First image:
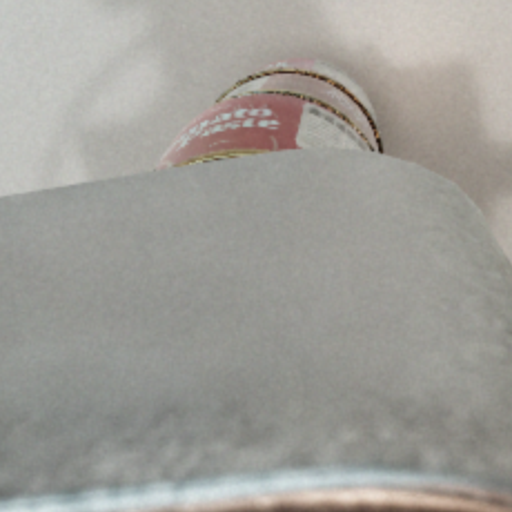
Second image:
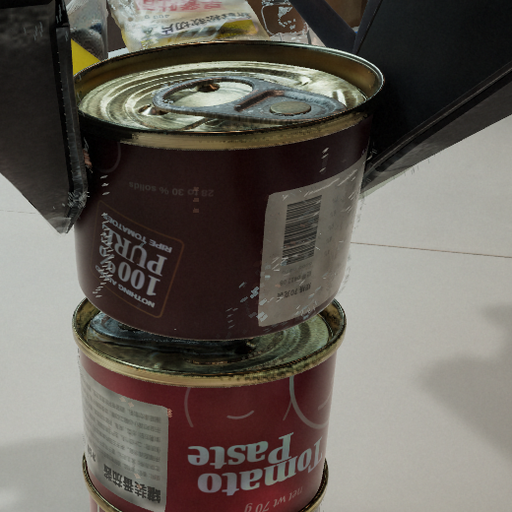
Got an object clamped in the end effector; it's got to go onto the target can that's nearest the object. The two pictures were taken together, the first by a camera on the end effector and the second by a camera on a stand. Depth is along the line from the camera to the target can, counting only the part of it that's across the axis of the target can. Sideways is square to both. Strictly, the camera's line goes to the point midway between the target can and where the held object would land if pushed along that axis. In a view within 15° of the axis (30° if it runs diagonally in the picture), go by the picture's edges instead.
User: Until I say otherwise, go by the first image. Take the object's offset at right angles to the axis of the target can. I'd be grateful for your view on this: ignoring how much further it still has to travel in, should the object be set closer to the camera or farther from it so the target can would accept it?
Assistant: farther
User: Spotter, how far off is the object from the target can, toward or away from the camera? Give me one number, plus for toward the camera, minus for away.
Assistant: +3.0 mm
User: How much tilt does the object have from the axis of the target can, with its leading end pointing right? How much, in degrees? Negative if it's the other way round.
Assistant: -4
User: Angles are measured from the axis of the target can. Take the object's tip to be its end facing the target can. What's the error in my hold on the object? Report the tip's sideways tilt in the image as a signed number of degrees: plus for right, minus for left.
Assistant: -4°
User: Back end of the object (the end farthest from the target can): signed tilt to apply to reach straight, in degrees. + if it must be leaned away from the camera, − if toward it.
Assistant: -7°
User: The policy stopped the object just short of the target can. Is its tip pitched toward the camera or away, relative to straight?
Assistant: Its tip is pitched toward the camera.
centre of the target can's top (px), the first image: (272, 204)
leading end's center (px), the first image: (273, 201)
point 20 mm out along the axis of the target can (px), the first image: (262, 233)
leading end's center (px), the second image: (207, 276)
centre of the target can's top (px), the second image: (203, 311)
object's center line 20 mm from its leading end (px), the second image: (213, 183)
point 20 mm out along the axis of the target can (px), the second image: (205, 216)
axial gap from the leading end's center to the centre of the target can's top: 6.5 mm
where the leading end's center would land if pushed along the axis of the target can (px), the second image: (206, 305)
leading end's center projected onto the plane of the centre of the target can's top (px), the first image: (276, 193)
